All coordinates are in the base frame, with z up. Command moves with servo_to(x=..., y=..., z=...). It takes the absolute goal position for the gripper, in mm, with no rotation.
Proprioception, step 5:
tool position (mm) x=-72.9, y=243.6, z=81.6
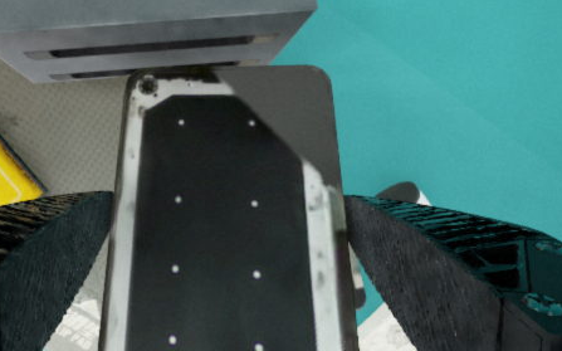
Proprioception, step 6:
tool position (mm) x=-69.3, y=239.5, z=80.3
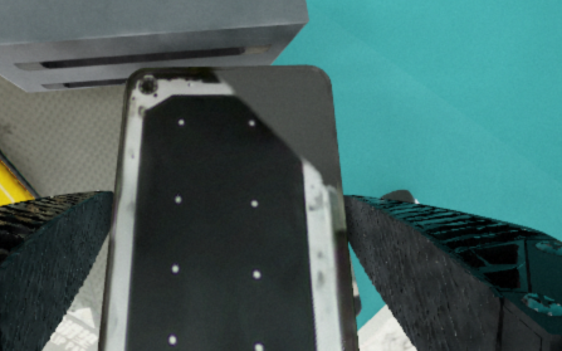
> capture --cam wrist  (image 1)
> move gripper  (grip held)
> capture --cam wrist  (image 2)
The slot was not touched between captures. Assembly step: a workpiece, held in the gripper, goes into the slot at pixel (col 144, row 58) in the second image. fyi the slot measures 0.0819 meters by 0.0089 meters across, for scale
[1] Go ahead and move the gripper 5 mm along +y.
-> servo_to(x=-69.3, y=244.5, z=80.3)
